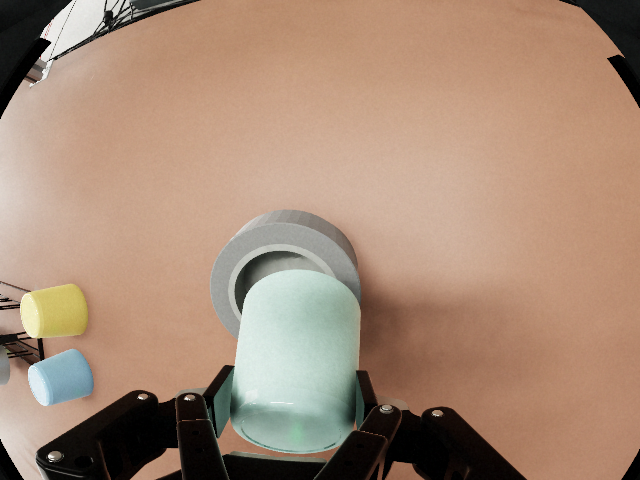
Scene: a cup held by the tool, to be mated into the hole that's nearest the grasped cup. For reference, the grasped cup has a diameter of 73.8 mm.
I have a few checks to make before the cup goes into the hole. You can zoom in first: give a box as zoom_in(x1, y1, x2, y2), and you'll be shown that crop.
zoom_in(70, 110, 440, 480)
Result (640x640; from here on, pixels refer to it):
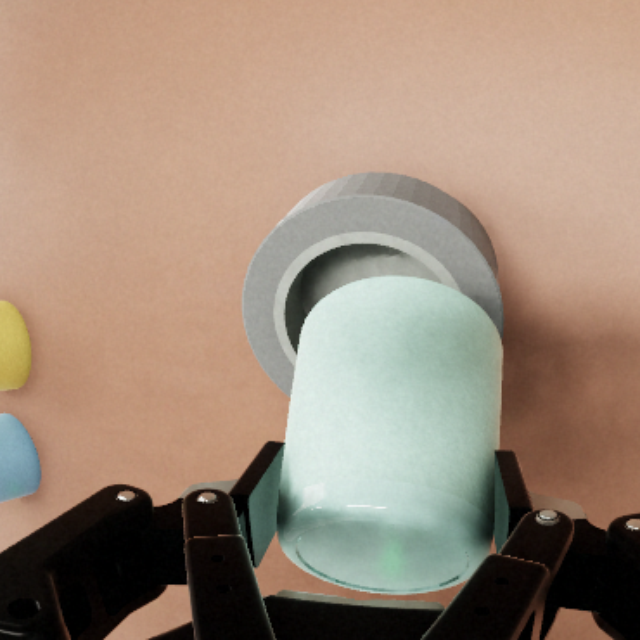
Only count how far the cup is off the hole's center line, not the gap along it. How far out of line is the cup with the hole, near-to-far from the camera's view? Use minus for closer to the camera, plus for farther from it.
-9 mm
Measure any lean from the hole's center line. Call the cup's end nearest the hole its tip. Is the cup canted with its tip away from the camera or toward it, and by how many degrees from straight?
Tip toward the camera, 13°
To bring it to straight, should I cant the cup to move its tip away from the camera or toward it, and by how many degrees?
Tip away from the camera, 13°
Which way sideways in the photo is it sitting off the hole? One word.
right
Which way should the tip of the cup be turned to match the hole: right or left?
Right
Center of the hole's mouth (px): (368, 325)
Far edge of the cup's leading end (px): (383, 418)
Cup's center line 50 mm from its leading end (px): (389, 471)
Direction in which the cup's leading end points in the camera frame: [0.02, -0.51, 0.86]
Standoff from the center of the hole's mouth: 34 mm
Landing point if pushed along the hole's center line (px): (407, 314)
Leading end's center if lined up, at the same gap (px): (356, 368)
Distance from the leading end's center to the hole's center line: 17 mm
